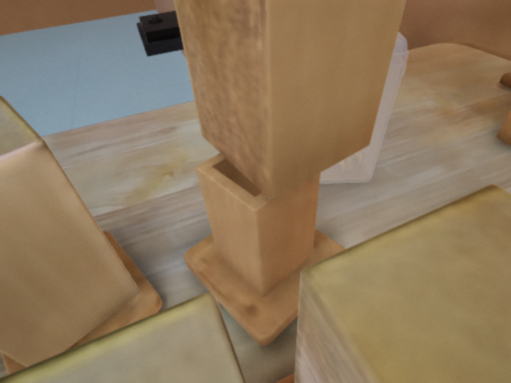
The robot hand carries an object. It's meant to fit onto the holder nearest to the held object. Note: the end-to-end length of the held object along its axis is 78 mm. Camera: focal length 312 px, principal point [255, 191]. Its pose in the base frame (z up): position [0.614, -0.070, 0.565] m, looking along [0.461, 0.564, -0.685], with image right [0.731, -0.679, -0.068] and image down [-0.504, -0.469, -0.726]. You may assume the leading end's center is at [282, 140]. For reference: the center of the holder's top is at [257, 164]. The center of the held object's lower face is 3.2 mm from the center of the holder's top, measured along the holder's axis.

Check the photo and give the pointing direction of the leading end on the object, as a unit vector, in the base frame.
[0.00, 0.02, -1.00]
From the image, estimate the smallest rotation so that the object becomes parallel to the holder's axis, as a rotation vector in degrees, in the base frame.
[-1, 0, 0]
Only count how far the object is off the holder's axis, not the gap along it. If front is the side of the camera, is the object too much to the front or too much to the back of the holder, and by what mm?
Too much to the back, 9 mm.
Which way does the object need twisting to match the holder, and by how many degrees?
Counterclockwise, 7.6°
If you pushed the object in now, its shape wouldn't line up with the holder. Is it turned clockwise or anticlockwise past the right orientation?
It's turned clockwise past it.
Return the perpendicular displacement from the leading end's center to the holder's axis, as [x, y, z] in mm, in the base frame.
[-12.5, -0.4, 0.0]
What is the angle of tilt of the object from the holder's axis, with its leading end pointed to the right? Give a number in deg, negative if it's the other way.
-0.7
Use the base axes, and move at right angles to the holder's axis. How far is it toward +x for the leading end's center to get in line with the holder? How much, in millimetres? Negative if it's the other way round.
-13
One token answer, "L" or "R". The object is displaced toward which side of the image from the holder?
R
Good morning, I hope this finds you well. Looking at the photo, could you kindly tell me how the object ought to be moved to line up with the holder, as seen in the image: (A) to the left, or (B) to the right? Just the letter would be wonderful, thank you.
A
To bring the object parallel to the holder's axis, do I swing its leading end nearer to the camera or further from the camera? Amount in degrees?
nearer, 1.2 degrees
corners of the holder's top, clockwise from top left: [193, 166], [259, 128], [323, 161], [254, 212]
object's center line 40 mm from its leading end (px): [282, 14]
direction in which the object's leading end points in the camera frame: [0.06, 0.71, 0.70]
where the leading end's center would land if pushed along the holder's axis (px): [282, 147]
